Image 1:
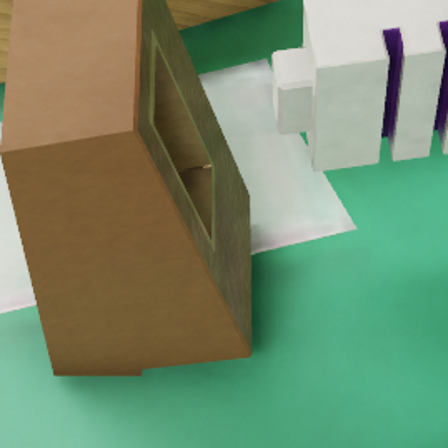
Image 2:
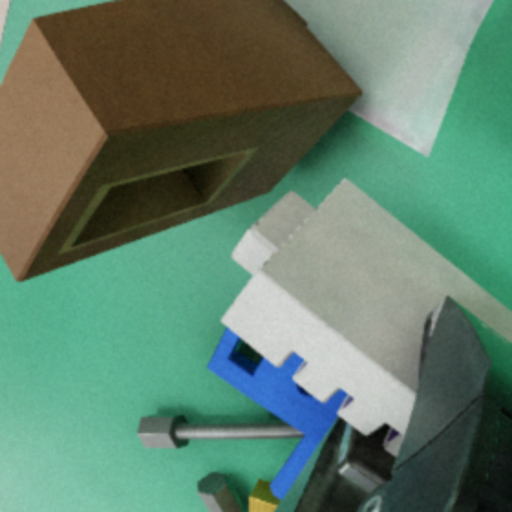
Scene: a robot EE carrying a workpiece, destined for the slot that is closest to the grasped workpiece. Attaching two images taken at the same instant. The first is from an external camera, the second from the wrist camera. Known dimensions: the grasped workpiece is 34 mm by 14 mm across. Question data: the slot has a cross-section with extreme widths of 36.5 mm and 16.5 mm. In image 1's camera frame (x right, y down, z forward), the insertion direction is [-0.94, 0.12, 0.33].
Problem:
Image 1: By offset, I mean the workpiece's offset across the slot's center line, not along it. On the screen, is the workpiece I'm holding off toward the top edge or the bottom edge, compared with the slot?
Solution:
top
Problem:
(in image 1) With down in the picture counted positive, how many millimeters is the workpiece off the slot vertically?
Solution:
-6.3 mm
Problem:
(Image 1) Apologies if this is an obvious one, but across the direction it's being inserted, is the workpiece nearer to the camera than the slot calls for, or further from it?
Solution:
further
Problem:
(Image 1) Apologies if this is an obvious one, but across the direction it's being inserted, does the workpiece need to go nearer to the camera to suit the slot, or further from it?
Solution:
nearer
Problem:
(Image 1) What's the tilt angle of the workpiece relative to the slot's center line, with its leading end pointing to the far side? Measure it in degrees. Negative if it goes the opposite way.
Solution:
-13
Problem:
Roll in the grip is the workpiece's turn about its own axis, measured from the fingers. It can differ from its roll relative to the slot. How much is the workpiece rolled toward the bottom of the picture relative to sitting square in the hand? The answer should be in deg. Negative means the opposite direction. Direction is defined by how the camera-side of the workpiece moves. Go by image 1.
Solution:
+8
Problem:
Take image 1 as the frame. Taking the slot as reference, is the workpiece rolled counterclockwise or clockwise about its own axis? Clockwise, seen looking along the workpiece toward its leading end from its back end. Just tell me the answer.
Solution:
Counterclockwise
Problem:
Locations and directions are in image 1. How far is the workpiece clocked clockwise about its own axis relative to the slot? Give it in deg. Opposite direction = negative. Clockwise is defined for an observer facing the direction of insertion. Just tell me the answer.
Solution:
-5
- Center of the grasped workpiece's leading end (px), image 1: (275, 94)
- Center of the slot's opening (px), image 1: (184, 146)
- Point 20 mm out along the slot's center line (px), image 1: (300, 127)
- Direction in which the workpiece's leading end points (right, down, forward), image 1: [-0.99, 0.13, 0.10]
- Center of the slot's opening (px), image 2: (166, 195)
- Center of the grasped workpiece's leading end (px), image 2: (261, 221)
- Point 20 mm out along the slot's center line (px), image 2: (231, 285)
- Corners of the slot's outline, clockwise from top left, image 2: (110, 187), (250, 151), (206, 202), (70, 247)
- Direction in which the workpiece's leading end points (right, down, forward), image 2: [-0.78, -0.63, 0.06]
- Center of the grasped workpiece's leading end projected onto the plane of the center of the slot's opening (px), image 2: (210, 154)
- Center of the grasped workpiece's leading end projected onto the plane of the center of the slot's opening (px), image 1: (191, 108)
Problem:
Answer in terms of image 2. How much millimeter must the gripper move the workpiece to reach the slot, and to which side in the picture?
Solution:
10.7 mm to the left
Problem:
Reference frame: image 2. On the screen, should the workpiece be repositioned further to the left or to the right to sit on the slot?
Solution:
It should be repositioned further to the left.
